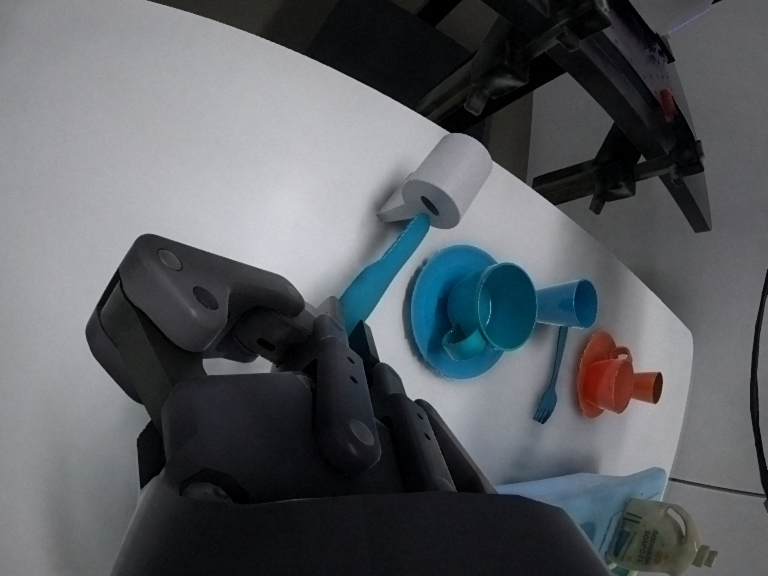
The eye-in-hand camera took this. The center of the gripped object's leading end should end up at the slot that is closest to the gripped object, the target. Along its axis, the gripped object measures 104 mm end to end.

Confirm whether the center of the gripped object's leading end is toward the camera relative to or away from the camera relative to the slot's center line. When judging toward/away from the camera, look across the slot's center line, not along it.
Away
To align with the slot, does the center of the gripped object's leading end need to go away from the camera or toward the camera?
Toward
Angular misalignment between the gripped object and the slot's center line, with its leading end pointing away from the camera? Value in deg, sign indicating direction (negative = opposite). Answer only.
+11
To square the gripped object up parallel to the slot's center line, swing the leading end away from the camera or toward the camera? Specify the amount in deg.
Toward, 11°
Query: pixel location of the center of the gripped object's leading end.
(427, 215)
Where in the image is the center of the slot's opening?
(429, 205)
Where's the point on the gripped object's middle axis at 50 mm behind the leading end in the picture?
(381, 275)
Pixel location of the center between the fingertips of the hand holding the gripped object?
(335, 327)
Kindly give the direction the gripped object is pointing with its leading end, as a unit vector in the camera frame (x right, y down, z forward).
[0.51, -0.69, 0.50]
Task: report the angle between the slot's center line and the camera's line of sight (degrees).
56°
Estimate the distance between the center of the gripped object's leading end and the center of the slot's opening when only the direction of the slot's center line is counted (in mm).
2.1 mm
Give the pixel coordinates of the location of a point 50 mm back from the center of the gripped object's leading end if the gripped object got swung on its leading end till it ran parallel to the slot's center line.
(379, 284)
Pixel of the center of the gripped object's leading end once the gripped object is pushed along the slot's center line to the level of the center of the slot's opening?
(429, 213)
